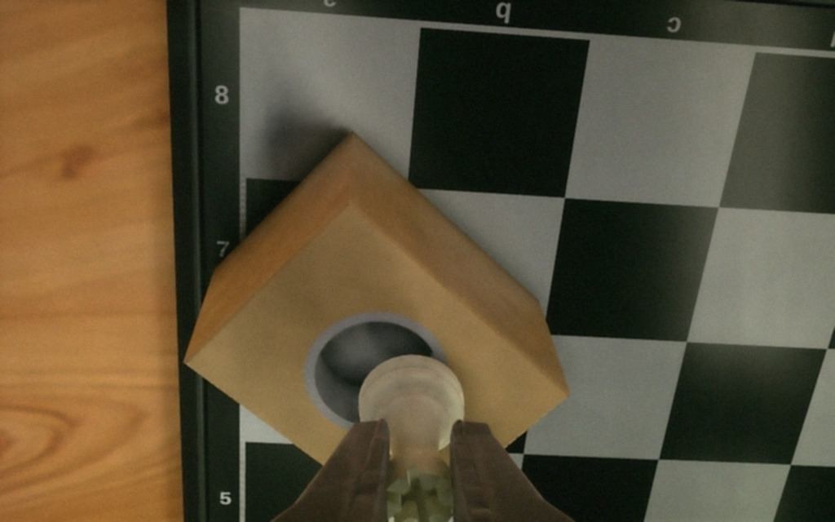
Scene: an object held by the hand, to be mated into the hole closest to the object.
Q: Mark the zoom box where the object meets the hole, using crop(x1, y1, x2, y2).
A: crop(190, 152, 560, 522)
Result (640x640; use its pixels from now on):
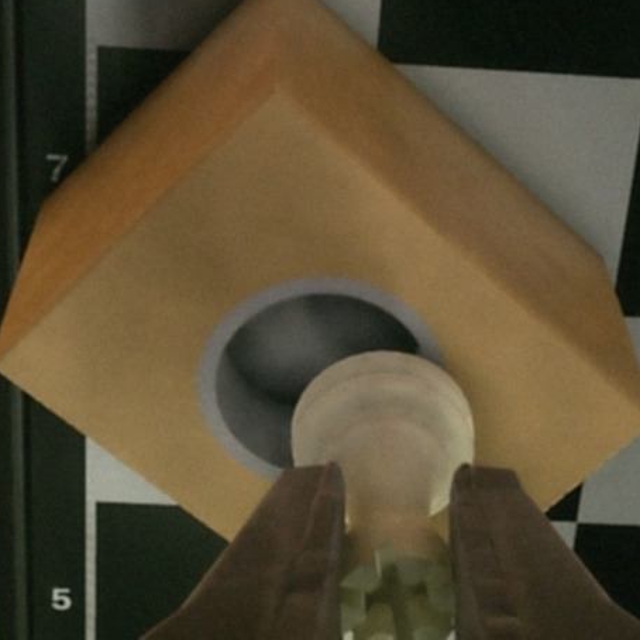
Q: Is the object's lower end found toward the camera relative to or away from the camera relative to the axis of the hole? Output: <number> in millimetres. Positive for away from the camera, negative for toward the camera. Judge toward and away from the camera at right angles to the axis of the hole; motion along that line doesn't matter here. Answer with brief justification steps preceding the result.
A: Leading end at (381, 426), hole at (322, 386)
Gap along the axis ≈ 2.5 mm
Pushed straight in, it lands at (381, 412)
Its miss has a component of 28.5 px away from the camera
Scale that way ≈ 8.42 px/mm
Offset = 28.5 / 8.42 = 3.4 mm
Final answer: 3.4
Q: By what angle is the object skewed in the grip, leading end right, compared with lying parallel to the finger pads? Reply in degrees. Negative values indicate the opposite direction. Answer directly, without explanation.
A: -3
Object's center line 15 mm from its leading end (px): (389, 519)
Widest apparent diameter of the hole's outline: 214 px
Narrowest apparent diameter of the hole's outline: 181 px
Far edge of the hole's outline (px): (326, 475)
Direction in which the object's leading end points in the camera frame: [-0.05, -0.43, 0.90]
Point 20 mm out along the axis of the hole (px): (323, 508)
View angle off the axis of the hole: 33 degrees
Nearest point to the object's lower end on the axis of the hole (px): (322, 400)
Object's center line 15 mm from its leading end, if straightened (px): (388, 519)
